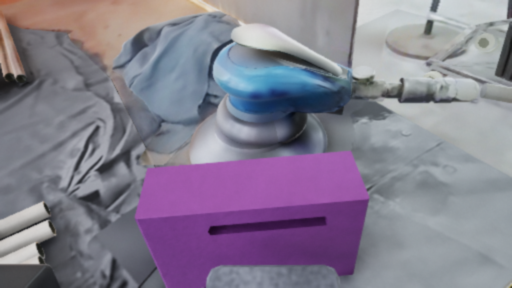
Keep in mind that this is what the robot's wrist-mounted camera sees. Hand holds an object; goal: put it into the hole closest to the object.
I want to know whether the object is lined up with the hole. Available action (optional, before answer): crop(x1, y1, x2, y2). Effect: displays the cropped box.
crop(180, 78, 390, 288)
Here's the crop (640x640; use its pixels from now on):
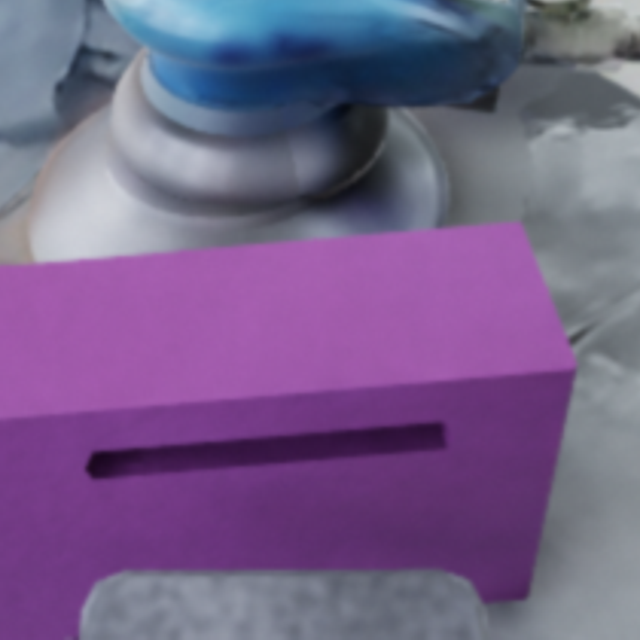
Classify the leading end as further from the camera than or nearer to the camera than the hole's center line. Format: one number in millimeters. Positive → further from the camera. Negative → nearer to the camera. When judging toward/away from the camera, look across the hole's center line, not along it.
-0.1
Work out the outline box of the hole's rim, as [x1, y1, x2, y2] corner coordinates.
[80, 420, 454, 480]
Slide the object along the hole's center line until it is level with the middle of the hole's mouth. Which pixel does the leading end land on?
(269, 450)
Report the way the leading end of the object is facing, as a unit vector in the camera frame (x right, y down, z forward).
[0.01, -0.77, 0.63]
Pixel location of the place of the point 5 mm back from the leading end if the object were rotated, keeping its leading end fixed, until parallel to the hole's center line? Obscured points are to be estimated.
(284, 600)
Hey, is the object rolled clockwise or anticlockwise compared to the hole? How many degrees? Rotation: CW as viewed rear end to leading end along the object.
1° clockwise
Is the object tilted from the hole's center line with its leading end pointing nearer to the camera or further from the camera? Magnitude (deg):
10° nearer
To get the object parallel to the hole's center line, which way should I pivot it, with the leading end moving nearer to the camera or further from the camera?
Further
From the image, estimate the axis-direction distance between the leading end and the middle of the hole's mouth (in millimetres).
22.2
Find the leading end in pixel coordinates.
(281, 569)
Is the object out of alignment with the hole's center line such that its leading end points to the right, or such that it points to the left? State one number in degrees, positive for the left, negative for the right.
-5
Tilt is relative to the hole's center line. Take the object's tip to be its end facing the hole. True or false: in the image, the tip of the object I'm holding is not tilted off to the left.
True
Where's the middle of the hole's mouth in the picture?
(269, 450)
